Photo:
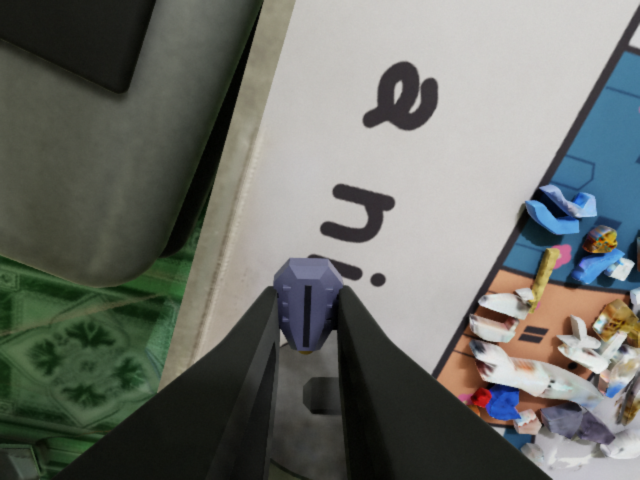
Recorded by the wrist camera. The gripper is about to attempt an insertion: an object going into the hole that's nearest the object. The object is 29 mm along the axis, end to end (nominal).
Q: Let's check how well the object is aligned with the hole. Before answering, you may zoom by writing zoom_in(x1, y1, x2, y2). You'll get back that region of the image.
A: zoom_in(130, 210, 400, 480)
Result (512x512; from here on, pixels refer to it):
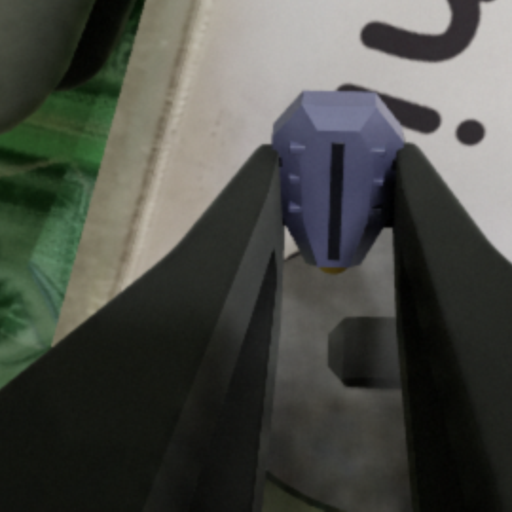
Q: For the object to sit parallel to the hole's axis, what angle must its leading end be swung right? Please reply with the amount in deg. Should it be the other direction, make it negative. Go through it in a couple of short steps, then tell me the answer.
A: Leading end at [333, 263]
20 mm back along its center line: [337, 152]
If it were straight, that would be at [337, 148]
The difference has a component of 0.1 px right
At about 7.12 px/mm, that's 0.1 / 7.12 = 0.0 mm
Its back end leans asin(0.0 / 20) = 0° that way
=> 0
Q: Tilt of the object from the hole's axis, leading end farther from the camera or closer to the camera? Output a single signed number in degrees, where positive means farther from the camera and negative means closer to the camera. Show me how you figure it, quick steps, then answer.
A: Leading end at [333, 263]
20 mm back along its center line: [337, 152]
If it were straight, that would be at [337, 148]
The difference has a component of 3.9 px closer to the camera
At about 3.65 px/mm, that's 3.9 / 3.65 = 1.1 mm
Its back end leans asin(1.1 / 20) = 3° that way, so its leading end points farther from the camera
=> 3
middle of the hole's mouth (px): [397, 351]
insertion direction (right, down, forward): [-0.05, 0.91, 0.40]
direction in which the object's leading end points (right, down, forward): [-0.04, 0.89, 0.45]
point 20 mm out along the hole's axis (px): [406, 248]
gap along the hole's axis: 17.1 mm
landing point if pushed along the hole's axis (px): [329, 350]
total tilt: 3°
